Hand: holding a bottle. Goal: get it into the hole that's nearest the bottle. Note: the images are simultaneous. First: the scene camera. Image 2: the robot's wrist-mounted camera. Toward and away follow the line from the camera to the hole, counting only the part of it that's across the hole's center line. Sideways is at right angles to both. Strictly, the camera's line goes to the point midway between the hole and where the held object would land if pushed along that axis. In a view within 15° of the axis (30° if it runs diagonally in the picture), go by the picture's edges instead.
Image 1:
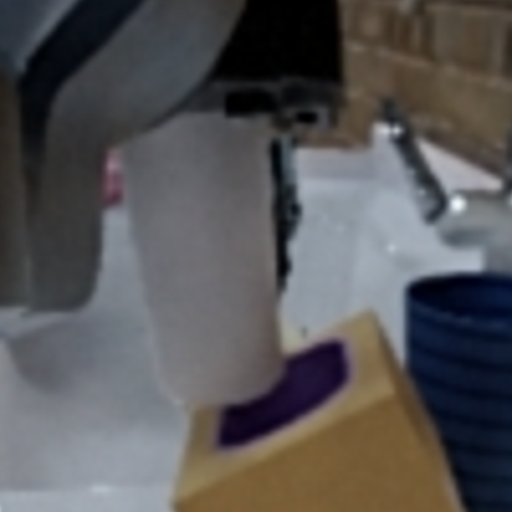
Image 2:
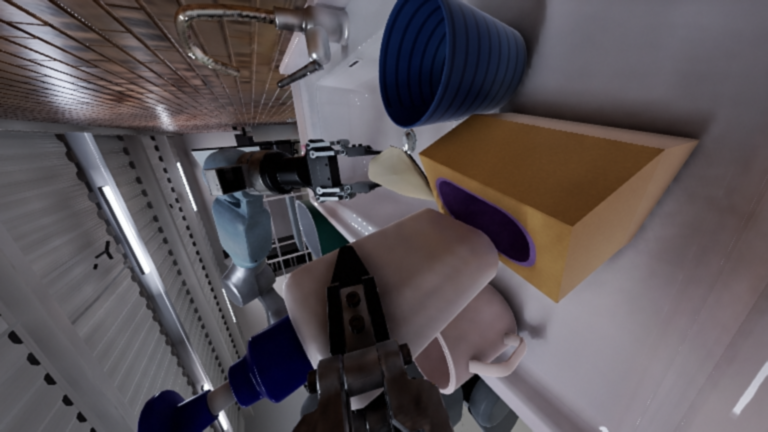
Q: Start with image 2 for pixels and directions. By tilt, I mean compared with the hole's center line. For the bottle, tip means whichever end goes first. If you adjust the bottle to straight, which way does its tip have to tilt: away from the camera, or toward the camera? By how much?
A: Toward the camera, 24 degrees
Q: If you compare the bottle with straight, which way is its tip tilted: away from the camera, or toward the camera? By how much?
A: Away from the camera, 24 degrees
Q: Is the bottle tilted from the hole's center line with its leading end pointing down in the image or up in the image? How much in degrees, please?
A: Down, 3°
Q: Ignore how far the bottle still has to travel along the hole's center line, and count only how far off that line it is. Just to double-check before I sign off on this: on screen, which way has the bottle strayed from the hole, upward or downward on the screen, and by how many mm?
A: Downward, 2.0 mm
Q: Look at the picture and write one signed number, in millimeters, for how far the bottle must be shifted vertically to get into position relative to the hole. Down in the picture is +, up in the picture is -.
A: -2.0 mm
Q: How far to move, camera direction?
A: 16.0 mm toward the camera.
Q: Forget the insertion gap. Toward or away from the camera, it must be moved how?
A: Toward the camera
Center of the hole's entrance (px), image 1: (283, 390)
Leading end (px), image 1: (222, 362)
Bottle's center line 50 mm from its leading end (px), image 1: (203, 217)
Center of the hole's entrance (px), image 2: (477, 218)
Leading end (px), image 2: (455, 239)
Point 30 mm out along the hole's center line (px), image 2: (441, 246)
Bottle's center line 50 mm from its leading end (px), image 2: (402, 275)
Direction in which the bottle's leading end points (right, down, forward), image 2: [0.79, -0.39, 0.47]
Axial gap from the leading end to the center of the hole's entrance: 15.8 mm
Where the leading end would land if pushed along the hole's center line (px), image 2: (472, 226)
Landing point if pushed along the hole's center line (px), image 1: (245, 403)
